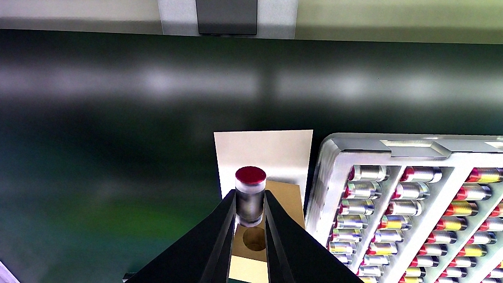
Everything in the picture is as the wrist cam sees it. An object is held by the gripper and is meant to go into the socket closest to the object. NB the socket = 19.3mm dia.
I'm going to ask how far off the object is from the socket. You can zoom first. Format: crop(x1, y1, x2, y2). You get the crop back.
crop(170, 140, 310, 280)
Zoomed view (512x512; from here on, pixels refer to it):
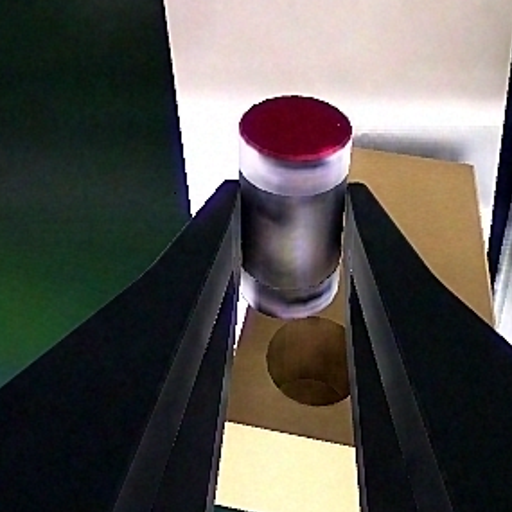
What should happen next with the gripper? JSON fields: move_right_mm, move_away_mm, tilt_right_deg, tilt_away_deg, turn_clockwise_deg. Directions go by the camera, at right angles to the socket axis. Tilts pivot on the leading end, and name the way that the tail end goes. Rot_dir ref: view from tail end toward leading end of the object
{"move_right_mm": 6.6, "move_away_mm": 0.4, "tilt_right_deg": 1, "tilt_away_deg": -3, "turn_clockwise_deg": 0}
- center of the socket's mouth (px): (315, 358)
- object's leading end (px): (287, 279)
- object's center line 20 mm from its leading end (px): (292, 191)
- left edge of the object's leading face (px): (237, 274)
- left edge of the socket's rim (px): (266, 352)
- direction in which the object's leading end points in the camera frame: [-0.05, 0.92, 0.39]
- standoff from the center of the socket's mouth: 21 mm
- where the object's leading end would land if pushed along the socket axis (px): (281, 356)
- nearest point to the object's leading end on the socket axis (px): (323, 281)
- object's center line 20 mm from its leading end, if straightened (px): (294, 194)
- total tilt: 3°
